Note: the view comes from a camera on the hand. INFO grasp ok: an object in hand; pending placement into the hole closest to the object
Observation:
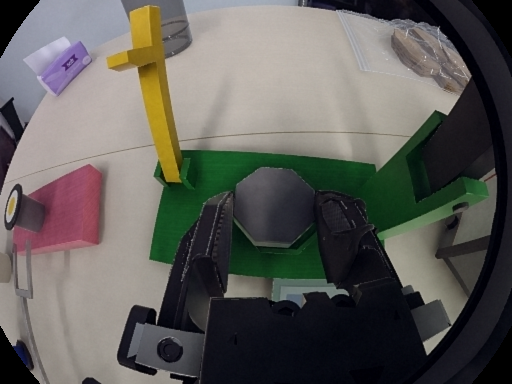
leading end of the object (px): (273,210)
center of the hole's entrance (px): (282,209)
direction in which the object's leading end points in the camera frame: [-0.01, 0.45, 0.90]
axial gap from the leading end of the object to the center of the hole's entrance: 4.7 mm
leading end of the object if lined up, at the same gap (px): (282,206)
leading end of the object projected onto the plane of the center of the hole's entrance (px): (273,212)
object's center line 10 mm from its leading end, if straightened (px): (274,204)

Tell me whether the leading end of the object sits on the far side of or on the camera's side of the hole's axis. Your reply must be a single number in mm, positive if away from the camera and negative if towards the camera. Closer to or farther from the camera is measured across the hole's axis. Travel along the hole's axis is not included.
-3.4

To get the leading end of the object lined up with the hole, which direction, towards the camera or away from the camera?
away

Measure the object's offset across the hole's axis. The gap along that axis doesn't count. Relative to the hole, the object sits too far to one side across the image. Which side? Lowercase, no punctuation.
left

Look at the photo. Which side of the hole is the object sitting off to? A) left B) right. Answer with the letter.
A

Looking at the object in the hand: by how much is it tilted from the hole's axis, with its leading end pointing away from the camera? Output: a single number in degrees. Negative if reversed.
-5
